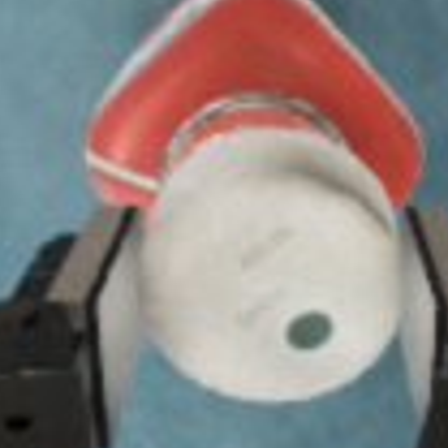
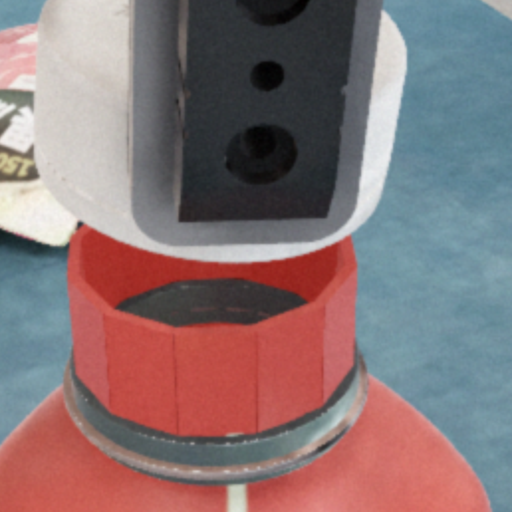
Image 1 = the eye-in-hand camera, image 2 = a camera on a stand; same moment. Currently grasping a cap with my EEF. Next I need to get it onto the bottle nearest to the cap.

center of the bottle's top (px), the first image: (260, 219)
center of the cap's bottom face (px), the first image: (273, 242)
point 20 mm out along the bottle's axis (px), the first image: (265, 260)
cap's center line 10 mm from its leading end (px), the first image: (272, 271)
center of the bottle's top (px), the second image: (209, 251)
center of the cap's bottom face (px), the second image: (207, 161)
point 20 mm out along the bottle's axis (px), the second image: (205, 100)
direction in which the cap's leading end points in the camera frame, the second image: [-0.06, 0.79, 0.61]
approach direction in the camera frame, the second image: [0.07, 0.83, 0.56]
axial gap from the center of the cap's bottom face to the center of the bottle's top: 11.3 mm
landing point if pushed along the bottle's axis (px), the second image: (210, 243)
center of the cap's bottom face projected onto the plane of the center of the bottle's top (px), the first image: (270, 221)
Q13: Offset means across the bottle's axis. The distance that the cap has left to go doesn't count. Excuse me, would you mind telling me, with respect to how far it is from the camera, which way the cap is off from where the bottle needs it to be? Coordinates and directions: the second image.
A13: Too far from the camera
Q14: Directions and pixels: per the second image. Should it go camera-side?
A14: Yes.
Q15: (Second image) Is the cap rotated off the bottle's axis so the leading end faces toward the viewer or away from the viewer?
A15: away
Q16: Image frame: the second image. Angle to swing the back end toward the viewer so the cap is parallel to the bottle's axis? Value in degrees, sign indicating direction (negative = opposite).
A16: -3
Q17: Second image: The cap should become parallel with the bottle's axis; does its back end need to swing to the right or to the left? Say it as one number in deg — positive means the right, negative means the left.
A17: -7
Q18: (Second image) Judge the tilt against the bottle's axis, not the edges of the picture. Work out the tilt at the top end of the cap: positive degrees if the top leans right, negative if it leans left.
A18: +7°
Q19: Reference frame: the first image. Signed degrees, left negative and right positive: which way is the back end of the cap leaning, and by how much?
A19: -4°
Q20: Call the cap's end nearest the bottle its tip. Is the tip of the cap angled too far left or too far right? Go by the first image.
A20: Too far right
